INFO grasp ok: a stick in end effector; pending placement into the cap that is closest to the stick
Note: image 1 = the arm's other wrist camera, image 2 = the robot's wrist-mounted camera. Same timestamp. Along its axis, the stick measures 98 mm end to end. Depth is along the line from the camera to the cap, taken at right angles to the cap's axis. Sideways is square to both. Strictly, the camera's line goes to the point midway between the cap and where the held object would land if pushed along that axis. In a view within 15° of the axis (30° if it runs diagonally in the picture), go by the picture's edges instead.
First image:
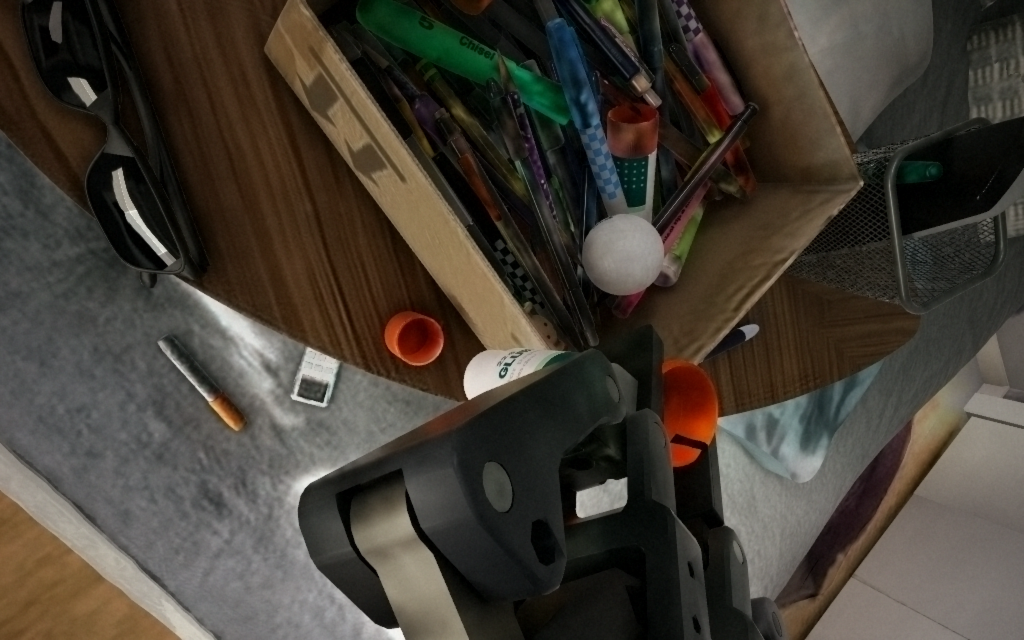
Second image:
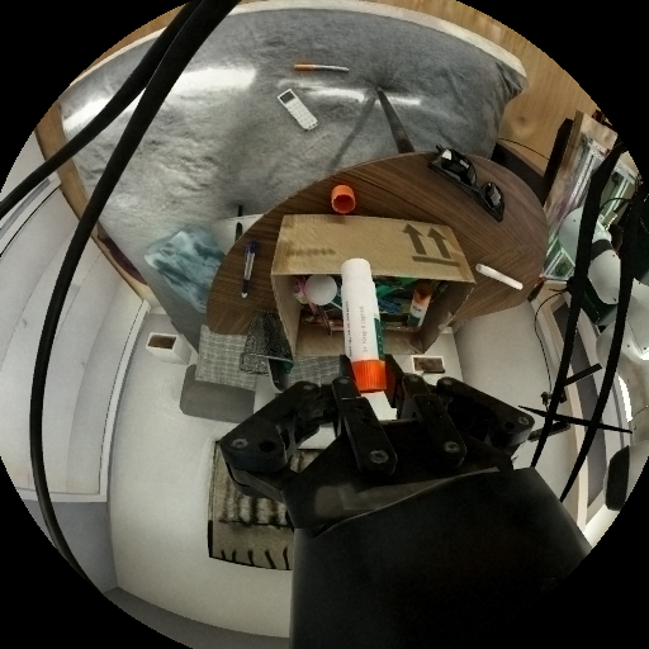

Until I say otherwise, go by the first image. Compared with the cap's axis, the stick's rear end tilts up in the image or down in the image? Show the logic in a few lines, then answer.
Leading end at (491, 380)
50 mm back along its center line: (568, 394)
If it were straight, that would be at (555, 414)
The difference has a component of 23.7 px up in the image
At about 3.23 px/mm, that's 23.7 / 3.23 = 7.3 mm
Its rear end leans asin(7.3 / 50) = 8° that way, so its leading end points down in the image
Answer: Up
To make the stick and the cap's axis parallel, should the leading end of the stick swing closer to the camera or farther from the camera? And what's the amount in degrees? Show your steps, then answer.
If it were straight, the stick would be seen about 27° from end-on
It's seen about 29° from end-on
Its rear end leans 29 - 27 = 2° farther from the camera, so its leading end points closer to the camera
Answer: Farther, 2°
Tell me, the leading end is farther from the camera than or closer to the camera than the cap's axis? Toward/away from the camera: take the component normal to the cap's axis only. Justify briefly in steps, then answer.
The first image: leading end at (491, 380), cap at (420, 340)
The second image: leading end at (355, 267), cap at (343, 204)
Let g be the gap along the axis, d the offset away from the first image's camera, and s the offset downward in the first image
s ≈ 1.2 mm
In the first image it looks 30.7 mm out along the axis: 0.33 g + 0.94 d - 0.01 s = 30.7
In the second image it looks 51.7 mm out along the axis: 0.51 g + 0.19 d - 0.84 s = 51.7
Solving: g = 104.9 mm, d = -4.2 mm
Answer: Closer
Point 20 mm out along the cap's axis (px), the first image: (432, 346)
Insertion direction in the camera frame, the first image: [-0.43, -0.12, 0.90]
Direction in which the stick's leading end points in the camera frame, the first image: [-0.51, 0.00, 0.86]
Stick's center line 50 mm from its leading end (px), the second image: (362, 324)
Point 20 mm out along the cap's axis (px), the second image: (344, 213)
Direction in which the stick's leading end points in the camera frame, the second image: [-0.04, -0.92, 0.38]
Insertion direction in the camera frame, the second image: [0.00, -0.86, 0.51]
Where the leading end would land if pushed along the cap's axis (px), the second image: (346, 202)
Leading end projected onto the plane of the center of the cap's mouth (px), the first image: (412, 339)
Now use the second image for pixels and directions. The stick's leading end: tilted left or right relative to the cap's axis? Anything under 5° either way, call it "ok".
ok
